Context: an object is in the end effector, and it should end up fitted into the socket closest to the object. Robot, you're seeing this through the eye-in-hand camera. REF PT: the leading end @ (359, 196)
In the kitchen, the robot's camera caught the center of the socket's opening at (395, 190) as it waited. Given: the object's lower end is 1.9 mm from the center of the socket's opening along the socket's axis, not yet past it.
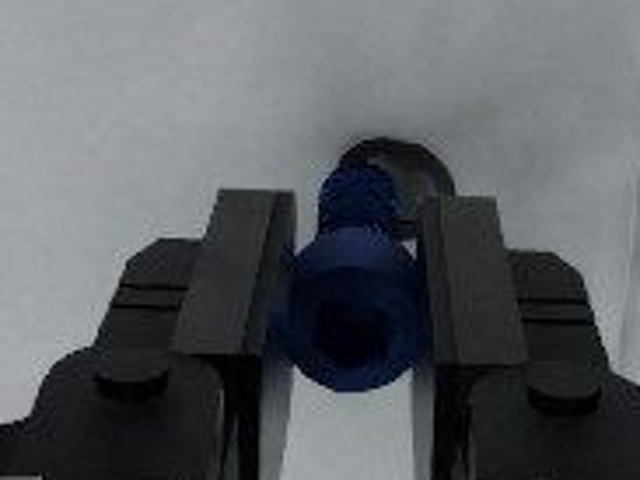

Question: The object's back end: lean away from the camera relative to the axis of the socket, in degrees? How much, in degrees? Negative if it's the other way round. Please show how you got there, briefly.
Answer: Leading end at (359, 196)
20 mm back along its center line: (354, 287)
If it were straight, that would be at (313, 316)
The difference has a component of 36.9 px towards the camera
At about 8.31 px/mm, that's 36.9 / 8.31 = 4.4 mm
Its back end leans asin(4.4 / 20) = 13° that way, so its leading end points away from the camera
Final answer: -13
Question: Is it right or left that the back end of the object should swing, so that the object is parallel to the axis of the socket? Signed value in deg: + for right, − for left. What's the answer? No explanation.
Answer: -8
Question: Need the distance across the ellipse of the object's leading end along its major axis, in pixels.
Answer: 80
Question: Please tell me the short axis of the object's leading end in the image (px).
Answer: 72
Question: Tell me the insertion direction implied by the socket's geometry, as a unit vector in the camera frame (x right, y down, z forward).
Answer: [0.22, -0.52, 0.83]
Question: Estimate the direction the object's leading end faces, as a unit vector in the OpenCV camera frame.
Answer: [0.03, -0.37, 0.93]
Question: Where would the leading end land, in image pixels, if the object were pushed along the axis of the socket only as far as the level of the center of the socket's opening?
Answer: (363, 185)
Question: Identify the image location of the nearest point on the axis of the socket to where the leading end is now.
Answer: (391, 201)
